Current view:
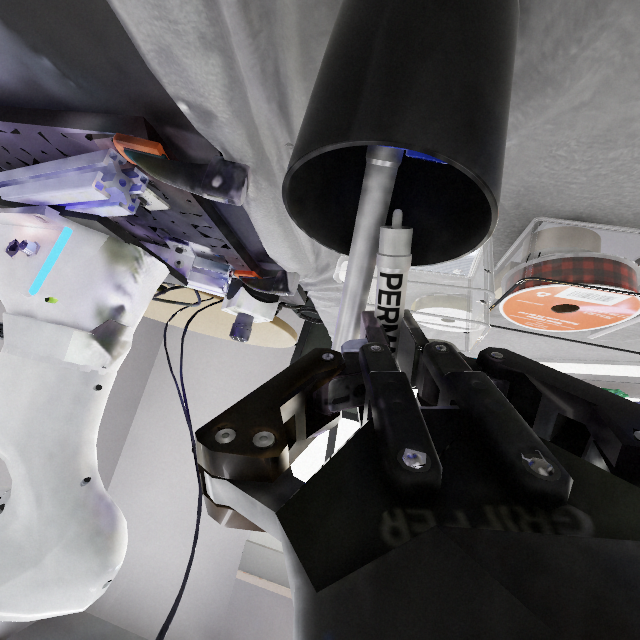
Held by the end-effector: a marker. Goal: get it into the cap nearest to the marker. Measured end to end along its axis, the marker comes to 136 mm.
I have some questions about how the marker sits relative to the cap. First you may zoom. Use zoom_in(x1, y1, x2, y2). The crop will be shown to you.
zoom_in(310, 90, 540, 320)
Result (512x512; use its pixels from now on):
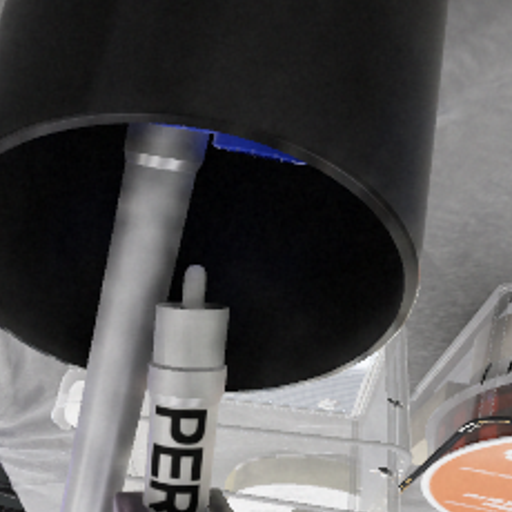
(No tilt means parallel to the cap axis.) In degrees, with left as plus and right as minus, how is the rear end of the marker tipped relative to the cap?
-11°
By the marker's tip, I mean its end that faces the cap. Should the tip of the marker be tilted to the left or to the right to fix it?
The tip should be tilted to the right.
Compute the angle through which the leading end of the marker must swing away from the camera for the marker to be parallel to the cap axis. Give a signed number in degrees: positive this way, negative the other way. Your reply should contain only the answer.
-2
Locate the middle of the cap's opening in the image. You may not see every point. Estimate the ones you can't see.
(258, 155)
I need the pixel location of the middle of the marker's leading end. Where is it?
(196, 264)
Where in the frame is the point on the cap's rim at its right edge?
(299, 163)
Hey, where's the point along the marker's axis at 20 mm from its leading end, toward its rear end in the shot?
(187, 370)
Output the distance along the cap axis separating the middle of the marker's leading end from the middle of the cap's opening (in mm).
20
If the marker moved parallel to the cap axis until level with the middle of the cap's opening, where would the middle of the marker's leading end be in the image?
(229, 147)
